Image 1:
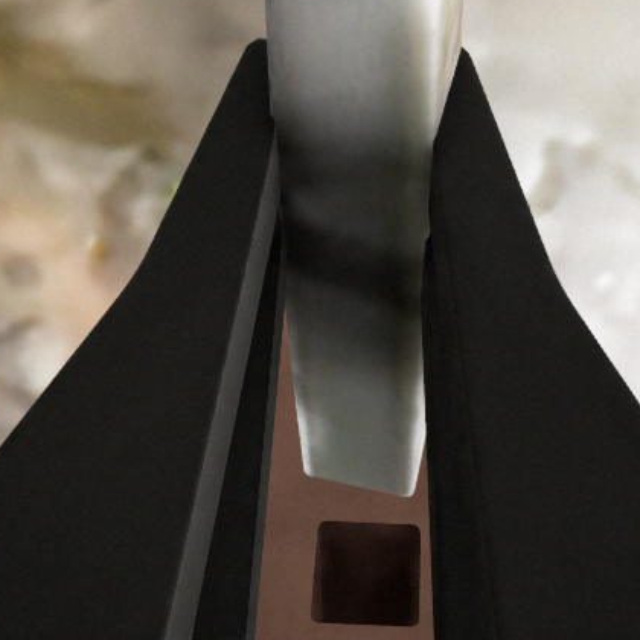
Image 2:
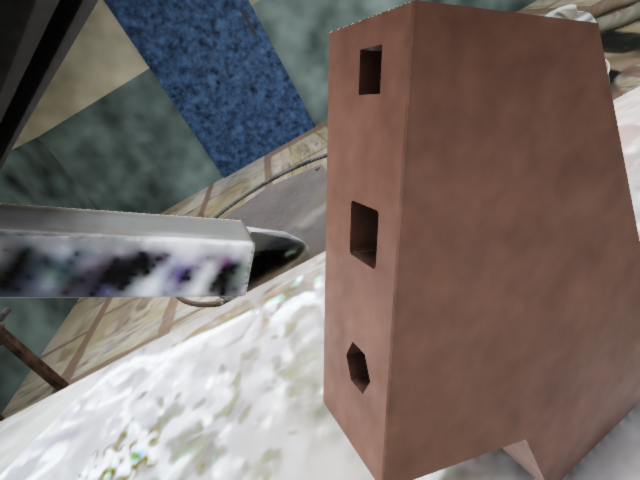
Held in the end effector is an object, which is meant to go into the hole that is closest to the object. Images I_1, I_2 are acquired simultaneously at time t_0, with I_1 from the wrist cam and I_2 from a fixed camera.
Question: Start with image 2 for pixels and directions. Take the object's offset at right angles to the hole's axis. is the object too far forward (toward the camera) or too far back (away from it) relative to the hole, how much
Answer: too far back, 1 mm

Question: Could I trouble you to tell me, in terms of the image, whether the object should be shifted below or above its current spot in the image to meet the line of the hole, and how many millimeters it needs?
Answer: Above, 3 mm

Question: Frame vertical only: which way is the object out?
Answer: Toward the bottom

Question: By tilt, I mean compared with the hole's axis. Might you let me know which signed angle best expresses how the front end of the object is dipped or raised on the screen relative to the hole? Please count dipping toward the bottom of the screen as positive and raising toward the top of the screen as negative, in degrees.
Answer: +8°

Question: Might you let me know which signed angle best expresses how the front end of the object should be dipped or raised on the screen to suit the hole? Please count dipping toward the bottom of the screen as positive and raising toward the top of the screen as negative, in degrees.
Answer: -8°

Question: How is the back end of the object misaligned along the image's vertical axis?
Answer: Tilted up

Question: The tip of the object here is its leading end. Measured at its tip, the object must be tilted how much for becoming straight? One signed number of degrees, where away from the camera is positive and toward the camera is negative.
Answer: -3°
